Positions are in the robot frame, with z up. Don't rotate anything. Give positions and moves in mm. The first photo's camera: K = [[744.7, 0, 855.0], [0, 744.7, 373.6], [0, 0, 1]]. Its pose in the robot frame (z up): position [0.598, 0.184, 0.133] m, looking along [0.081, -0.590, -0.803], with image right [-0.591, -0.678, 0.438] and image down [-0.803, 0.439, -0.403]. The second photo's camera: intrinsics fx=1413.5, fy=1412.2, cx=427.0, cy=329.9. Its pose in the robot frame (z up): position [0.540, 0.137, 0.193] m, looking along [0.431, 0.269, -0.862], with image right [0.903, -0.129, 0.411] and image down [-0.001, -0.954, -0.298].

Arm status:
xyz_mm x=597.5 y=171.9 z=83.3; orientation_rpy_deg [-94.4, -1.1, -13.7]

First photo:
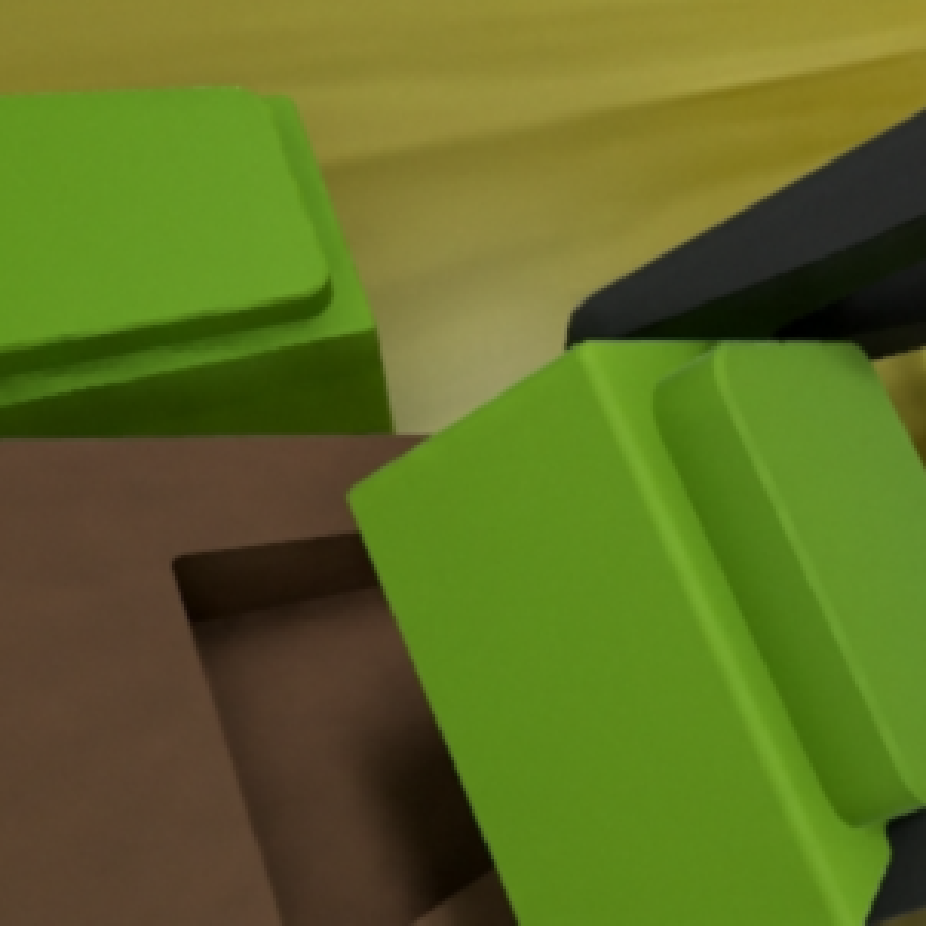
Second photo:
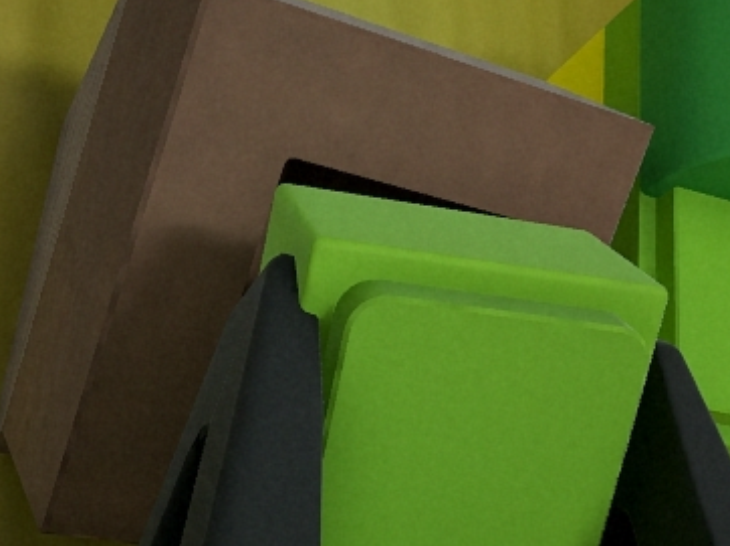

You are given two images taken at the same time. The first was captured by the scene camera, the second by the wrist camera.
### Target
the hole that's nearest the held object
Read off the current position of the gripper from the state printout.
x=597.5 y=171.9 z=83.3
